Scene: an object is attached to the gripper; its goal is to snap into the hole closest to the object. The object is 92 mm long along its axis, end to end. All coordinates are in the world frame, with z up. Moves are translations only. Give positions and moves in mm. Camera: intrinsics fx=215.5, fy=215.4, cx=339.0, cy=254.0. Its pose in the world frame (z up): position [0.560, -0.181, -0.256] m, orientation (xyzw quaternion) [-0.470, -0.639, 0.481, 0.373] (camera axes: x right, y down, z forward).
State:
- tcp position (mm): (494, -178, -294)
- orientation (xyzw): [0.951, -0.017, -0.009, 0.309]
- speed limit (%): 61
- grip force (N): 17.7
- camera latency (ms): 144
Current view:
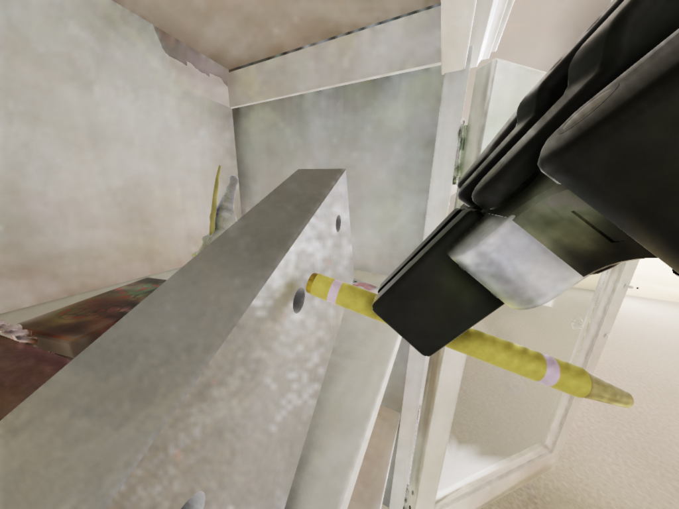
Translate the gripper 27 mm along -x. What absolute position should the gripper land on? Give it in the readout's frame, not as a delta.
(467, -178, -294)

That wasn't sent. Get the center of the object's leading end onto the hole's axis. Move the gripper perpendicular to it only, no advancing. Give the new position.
(494, -178, -302)
